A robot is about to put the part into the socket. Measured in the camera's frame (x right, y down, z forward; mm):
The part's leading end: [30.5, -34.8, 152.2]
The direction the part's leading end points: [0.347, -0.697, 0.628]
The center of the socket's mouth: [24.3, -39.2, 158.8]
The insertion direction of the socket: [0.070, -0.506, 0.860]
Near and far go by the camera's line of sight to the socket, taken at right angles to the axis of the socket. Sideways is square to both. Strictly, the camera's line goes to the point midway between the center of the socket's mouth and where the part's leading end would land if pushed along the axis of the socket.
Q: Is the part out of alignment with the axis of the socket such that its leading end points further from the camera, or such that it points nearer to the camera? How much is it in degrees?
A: 11° nearer

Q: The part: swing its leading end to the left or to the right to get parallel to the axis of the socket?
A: left

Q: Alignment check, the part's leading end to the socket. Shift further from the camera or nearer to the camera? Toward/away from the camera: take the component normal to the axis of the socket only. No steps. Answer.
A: nearer

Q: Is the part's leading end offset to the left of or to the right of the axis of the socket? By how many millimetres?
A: 6 mm right
